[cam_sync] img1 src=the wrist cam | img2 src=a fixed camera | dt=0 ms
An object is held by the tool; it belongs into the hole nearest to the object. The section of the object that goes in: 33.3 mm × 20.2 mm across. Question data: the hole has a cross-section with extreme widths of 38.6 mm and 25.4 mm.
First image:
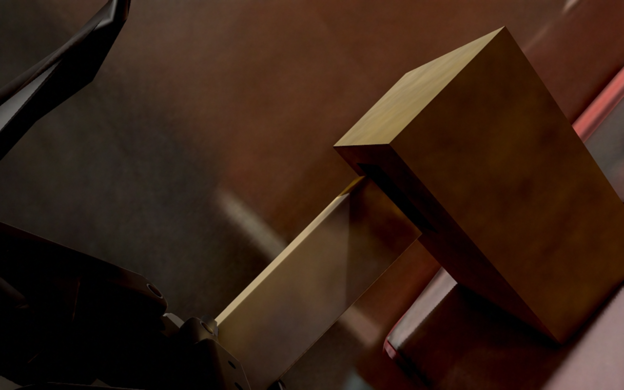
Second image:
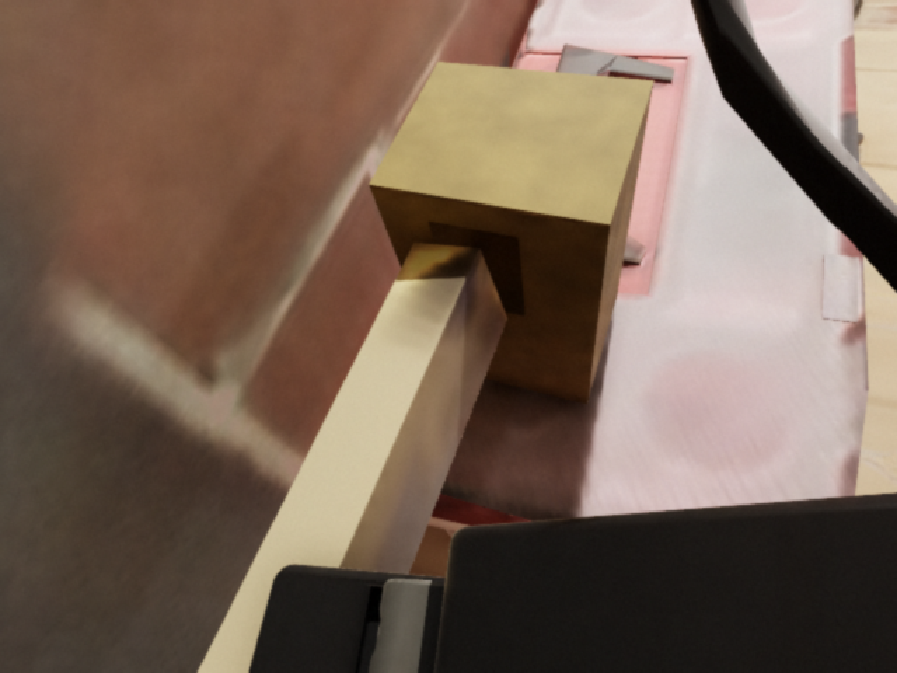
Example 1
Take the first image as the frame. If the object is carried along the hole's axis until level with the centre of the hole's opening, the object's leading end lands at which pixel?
(393, 197)
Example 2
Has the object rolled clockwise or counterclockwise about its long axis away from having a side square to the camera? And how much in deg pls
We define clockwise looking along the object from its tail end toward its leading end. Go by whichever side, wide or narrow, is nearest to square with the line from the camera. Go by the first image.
Clockwise, 14 degrees
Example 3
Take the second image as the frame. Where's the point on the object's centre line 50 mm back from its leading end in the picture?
(395, 435)
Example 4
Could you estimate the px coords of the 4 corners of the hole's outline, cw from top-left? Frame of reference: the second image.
(427, 220), (518, 237), (525, 316), (450, 299)
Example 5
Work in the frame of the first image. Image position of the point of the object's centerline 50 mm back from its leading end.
(306, 284)
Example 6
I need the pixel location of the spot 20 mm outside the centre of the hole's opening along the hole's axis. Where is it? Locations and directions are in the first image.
(362, 230)
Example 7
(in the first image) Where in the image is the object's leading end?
(388, 203)
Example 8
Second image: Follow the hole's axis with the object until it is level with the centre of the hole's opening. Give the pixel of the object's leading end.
(468, 273)
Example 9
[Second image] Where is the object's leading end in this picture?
(464, 282)
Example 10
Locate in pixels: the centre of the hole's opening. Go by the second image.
(480, 272)
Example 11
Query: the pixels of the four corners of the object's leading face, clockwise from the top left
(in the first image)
(357, 176), (367, 175), (423, 233), (405, 227)
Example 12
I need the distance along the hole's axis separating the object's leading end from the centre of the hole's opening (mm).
3.4 mm
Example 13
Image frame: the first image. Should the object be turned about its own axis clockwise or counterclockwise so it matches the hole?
Clockwise
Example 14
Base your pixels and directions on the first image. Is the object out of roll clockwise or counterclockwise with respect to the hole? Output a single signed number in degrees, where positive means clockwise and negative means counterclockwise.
-10
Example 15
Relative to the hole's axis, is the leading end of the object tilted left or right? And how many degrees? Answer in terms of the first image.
Right, 1 degree
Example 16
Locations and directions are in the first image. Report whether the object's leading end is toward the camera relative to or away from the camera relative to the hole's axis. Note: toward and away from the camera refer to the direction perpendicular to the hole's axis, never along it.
Away
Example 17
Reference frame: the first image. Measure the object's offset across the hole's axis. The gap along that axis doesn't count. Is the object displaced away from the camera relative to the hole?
Yes
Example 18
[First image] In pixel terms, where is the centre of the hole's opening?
(395, 196)
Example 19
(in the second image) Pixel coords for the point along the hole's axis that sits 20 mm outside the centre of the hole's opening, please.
(456, 329)
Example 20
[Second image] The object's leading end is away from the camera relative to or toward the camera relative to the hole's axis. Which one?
Away
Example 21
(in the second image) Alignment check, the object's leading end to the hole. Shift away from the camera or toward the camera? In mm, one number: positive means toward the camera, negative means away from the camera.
+3.0
